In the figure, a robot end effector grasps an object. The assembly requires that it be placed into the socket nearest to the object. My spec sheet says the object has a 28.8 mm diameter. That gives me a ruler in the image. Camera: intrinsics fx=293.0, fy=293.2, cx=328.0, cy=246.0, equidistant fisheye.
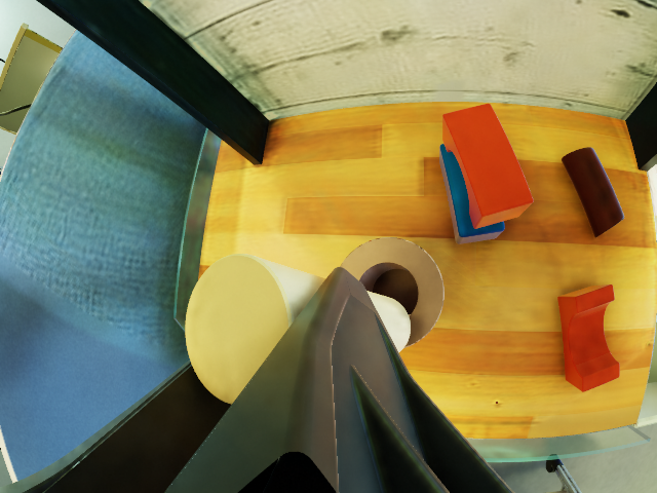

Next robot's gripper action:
Swing the object's back end 8° to the right and 6° toward the bottom of the picture, pivoting on its leading end. Move the object 2.4 mm to the right and 15.2 mm toward the top of the picture. Then slide it straight in.
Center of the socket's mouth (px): (386, 294)
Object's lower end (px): (379, 327)
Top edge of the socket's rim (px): (386, 262)
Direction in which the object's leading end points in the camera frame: [0.46, 0.24, 0.85]
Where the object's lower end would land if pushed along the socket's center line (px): (381, 326)
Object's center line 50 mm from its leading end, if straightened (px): (348, 348)
